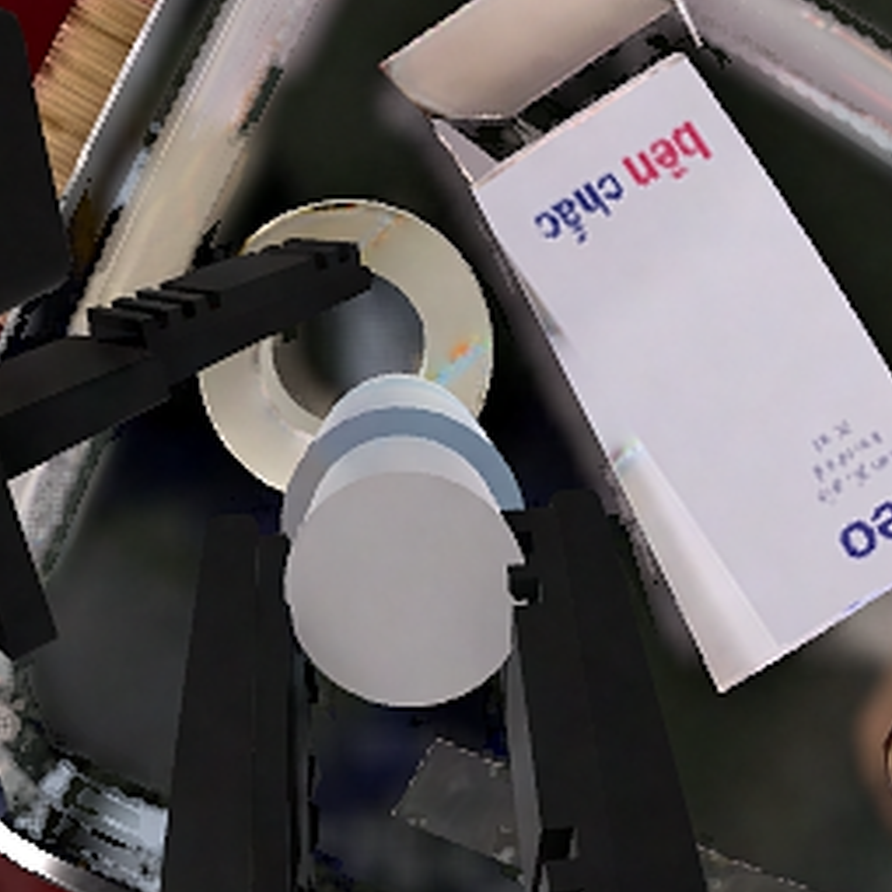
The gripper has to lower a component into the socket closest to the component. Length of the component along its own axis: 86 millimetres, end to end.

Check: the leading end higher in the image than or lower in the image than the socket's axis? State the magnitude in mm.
Lower, 10.7 mm
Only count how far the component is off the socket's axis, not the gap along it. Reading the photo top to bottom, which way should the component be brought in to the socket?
Toward the top
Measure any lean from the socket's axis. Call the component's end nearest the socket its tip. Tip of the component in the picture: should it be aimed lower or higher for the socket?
higher
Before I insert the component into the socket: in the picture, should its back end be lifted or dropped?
Dropped
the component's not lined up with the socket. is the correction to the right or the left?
to the left
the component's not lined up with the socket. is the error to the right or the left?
to the right
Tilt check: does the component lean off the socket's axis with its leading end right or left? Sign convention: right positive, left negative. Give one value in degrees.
0
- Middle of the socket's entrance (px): [343, 355]
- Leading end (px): [400, 447]
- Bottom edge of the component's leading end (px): [400, 521]
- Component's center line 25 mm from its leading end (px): [401, 471]
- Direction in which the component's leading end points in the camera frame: [-0.02, -0.13, 0.99]
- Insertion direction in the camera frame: [-0.03, -0.22, 0.97]
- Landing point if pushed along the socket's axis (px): [399, 421]
